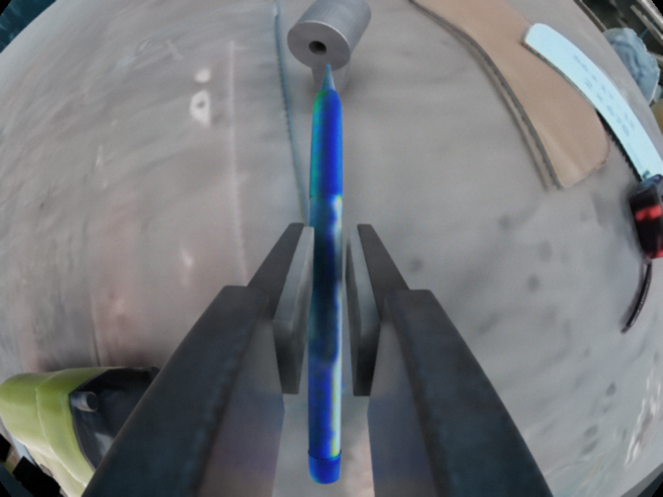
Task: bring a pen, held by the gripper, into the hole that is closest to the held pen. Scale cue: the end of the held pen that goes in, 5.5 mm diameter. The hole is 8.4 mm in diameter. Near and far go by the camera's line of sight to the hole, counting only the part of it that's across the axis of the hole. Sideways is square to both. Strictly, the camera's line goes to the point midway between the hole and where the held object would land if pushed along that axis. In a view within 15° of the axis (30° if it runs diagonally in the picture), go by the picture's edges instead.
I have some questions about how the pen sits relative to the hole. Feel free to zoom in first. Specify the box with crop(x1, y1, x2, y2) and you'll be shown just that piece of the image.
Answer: crop(260, 20, 370, 130)
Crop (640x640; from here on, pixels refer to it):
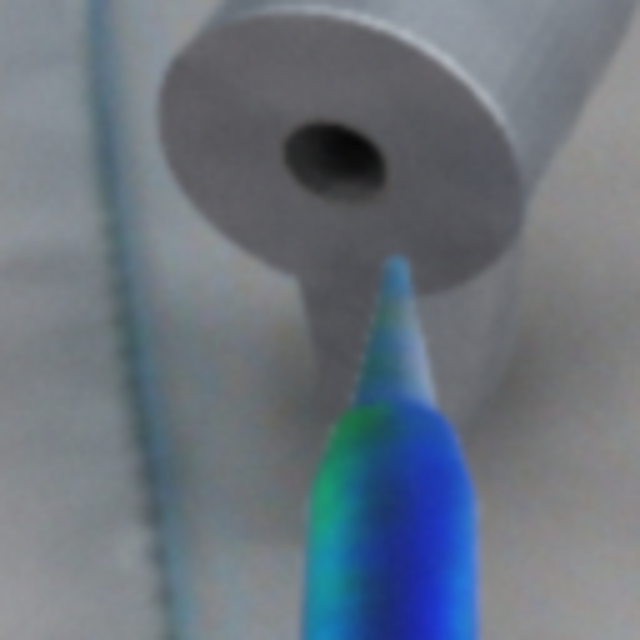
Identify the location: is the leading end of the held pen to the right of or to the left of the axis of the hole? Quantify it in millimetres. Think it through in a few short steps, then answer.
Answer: Leading end at (395, 263), hole at (335, 163)
Gap along the axis ≈ 8.3 mm
Pushed straight in, it lands at (432, 199)
Its miss has a component of 102.5 px to the right
Scale that way ≈ 12.78 px/mm
Offset = 102.5 / 12.78 = 8.0 mm
Answer: Right, 8.0 mm
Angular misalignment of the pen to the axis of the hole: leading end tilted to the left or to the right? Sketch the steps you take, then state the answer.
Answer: Leading end at (395, 263)
30 mm back along its center line: (390, 572)
If it were straight, that would be at (239, 550)
The difference has a component of 139.7 px to the right
At about 15.12 px/mm, that's 139.7 / 15.12 = 9.2 mm
Its tail end leans asin(9.2 / 30) = 18° that way, so its leading end points to the left
Answer: Left
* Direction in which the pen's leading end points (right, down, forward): [0.01, -0.99, 0.15]
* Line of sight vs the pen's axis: 44°
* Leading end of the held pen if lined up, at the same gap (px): (294, 226)
